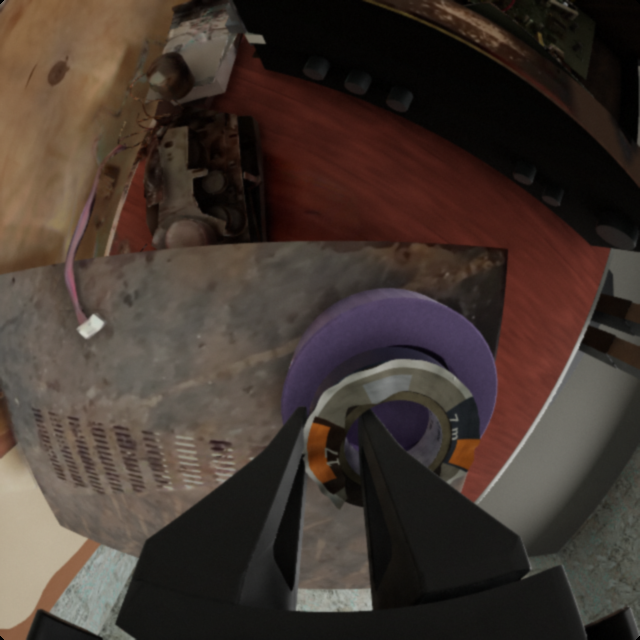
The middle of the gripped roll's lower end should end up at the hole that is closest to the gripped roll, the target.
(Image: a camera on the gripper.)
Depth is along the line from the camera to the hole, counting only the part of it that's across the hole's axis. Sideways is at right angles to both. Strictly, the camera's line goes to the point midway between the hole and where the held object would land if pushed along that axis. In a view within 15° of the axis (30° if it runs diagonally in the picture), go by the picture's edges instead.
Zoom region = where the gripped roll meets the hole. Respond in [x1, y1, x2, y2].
[250, 270, 530, 550]
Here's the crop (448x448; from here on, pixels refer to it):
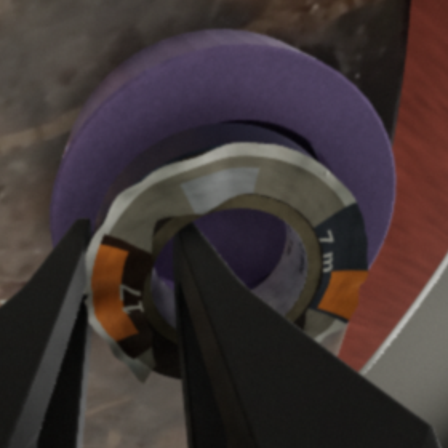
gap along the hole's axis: 16 mm
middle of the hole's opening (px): (233, 227)

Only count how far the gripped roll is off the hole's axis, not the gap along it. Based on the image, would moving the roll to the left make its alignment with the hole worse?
Yes

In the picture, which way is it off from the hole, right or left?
left
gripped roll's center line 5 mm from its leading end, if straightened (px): (222, 254)
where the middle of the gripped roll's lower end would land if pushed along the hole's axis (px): (209, 213)
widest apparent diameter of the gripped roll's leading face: 246 px
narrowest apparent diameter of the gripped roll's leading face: 213 px

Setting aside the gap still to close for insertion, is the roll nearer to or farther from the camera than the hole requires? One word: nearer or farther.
nearer

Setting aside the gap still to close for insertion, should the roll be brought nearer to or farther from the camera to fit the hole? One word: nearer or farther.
farther
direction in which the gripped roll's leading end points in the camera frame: [0.05, -0.15, 0.99]
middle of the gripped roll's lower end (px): (219, 243)

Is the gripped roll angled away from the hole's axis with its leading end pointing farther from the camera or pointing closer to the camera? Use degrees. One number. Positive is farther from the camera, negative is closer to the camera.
4.3
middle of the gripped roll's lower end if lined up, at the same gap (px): (245, 257)
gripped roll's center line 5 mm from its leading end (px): (222, 253)
